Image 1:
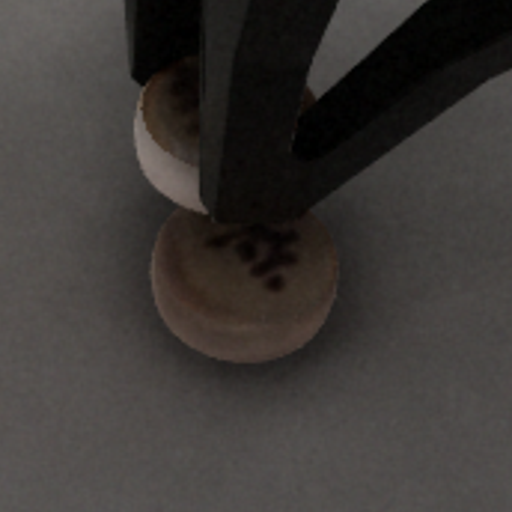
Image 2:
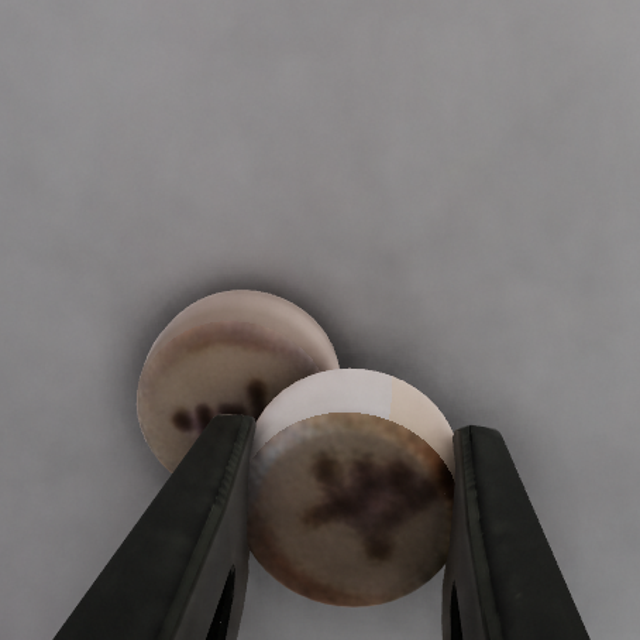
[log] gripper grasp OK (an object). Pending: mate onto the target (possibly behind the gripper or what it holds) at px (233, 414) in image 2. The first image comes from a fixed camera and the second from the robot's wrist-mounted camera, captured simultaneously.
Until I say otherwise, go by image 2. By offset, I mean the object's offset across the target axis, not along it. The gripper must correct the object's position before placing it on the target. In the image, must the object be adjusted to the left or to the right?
To the left
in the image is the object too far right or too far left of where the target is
too far right
